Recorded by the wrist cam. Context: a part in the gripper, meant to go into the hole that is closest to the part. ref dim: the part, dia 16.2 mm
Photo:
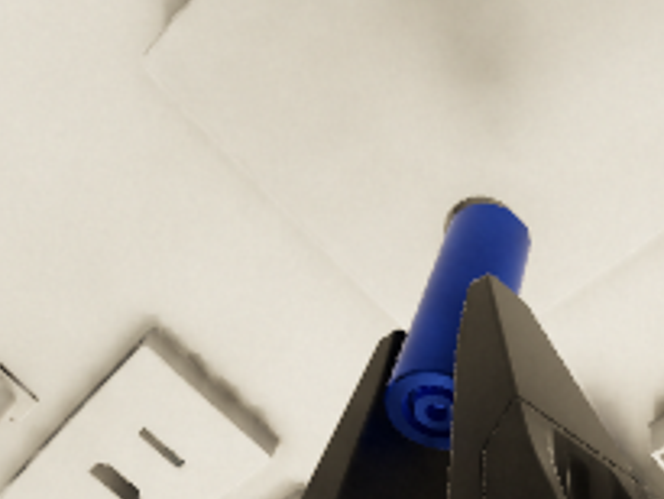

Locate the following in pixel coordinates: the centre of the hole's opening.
[481, 231]

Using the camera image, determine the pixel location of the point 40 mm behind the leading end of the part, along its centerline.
[447, 375]

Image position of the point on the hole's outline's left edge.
[444, 221]

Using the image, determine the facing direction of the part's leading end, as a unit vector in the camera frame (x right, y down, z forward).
[0.14, -0.63, 0.76]

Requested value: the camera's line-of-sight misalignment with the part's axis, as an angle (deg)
33°

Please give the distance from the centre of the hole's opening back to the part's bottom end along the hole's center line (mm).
23 mm

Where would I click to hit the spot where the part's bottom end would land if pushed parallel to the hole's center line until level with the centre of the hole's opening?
[501, 192]

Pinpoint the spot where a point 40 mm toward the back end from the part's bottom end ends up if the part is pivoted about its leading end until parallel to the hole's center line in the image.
[459, 354]

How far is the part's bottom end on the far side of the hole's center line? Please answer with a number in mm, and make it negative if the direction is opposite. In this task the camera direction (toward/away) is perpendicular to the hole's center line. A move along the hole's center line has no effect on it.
-10

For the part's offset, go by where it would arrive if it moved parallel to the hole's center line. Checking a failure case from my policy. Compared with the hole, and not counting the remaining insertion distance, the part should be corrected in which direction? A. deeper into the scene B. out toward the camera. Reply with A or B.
A

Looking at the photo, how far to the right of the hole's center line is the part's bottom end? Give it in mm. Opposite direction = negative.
2

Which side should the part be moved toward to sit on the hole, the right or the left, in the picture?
left

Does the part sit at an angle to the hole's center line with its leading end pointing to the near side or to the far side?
Near side

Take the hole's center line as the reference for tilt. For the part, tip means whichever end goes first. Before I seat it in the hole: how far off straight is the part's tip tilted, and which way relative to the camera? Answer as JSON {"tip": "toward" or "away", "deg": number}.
{"tip": "toward", "deg": 6}

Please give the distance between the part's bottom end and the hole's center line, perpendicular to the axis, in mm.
10 mm
